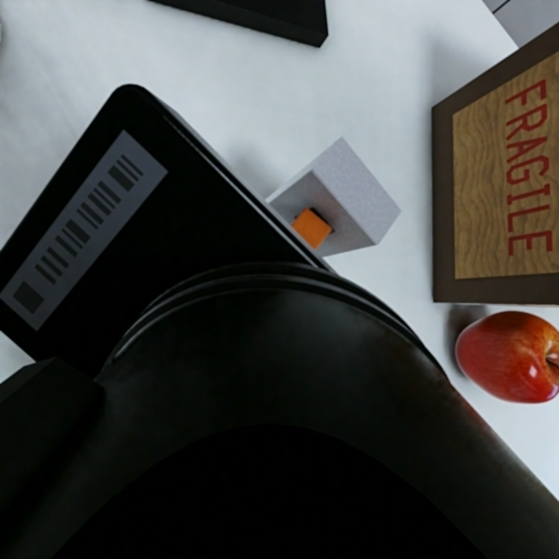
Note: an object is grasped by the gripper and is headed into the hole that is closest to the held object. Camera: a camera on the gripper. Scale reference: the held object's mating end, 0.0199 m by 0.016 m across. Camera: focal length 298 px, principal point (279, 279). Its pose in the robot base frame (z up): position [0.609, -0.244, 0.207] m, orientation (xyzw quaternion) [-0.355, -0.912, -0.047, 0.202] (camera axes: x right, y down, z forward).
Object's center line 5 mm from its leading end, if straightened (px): (307, 232)

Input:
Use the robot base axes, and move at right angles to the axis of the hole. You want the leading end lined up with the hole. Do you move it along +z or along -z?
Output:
-z
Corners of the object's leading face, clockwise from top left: (306, 206), (333, 227), (319, 241), (296, 222)

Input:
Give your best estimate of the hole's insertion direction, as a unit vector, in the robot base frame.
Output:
[-0.99, -0.11, 0.00]
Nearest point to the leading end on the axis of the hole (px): (311, 227)

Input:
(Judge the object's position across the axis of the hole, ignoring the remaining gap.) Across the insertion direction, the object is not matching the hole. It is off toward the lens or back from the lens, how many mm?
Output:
Toward the lens, 2.9 mm.

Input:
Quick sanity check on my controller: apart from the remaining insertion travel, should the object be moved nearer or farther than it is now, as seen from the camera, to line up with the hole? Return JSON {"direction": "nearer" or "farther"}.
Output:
{"direction": "farther"}
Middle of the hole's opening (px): (313, 224)

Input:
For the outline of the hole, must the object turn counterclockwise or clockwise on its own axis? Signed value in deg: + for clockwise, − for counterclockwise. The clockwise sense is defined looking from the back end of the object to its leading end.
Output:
+15
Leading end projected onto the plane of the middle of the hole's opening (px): (316, 221)
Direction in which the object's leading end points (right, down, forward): [0.60, -0.75, 0.28]
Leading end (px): (313, 225)
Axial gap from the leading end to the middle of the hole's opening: 0.0023 m
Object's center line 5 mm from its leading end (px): (307, 232)

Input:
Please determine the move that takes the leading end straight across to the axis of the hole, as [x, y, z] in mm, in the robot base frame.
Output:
[-0.1, 0.6, -2.9]
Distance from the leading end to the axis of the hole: 0.0030 m
